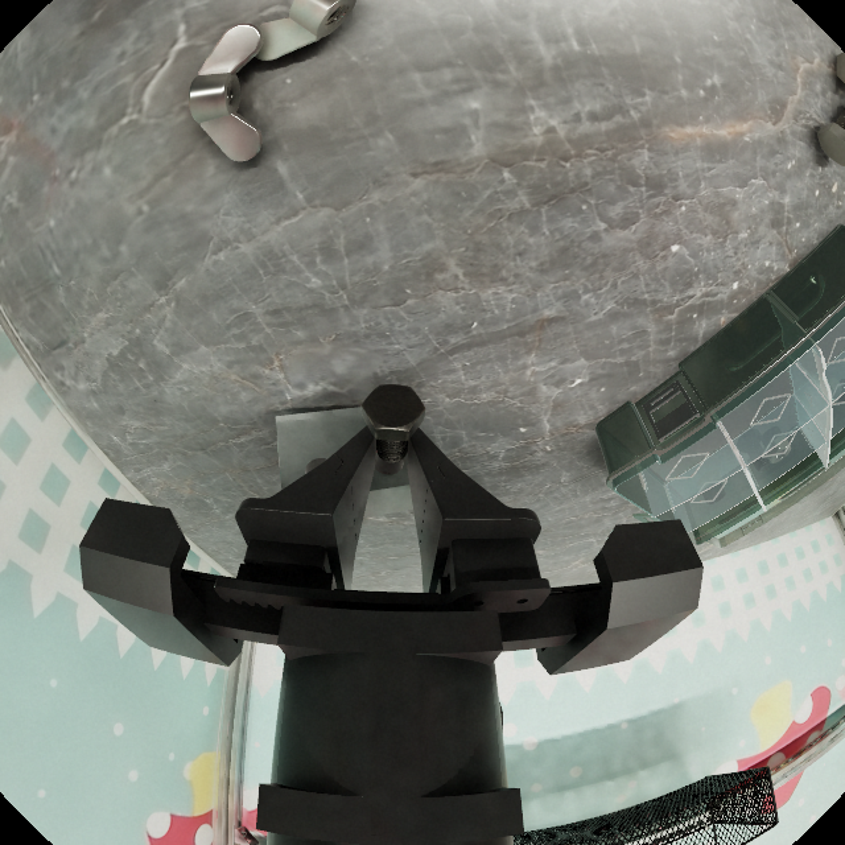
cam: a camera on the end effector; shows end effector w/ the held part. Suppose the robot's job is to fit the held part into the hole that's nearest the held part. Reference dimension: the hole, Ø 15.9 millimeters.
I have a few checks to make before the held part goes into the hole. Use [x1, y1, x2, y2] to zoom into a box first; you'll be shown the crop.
[300, 370, 470, 540]
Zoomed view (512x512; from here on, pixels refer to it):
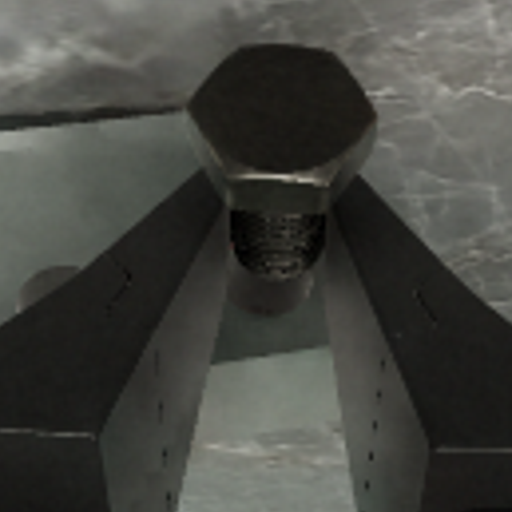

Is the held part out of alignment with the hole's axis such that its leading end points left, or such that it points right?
right

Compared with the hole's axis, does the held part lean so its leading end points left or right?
right

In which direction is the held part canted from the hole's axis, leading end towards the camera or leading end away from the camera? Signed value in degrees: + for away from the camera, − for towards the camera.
8

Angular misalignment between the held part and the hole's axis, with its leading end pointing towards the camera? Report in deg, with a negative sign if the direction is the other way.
-8

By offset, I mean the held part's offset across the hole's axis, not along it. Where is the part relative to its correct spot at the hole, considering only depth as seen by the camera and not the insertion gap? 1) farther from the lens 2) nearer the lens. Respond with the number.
2

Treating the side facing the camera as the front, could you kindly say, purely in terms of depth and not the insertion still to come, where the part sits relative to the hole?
In front of it

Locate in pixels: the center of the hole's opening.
[265, 277]

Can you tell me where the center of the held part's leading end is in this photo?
[277, 244]

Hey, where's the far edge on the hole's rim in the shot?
[271, 240]

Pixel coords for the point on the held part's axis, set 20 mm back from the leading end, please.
[280, 168]

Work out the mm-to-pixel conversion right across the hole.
6.0

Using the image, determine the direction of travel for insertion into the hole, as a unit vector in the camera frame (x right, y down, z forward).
[-0.17, 0.67, 0.72]

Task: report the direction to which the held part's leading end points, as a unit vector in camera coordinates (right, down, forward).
[-0.08, 0.58, 0.81]

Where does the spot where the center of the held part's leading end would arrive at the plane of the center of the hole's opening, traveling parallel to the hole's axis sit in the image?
[265, 315]

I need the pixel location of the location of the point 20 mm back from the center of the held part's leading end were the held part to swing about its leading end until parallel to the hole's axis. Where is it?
[293, 155]
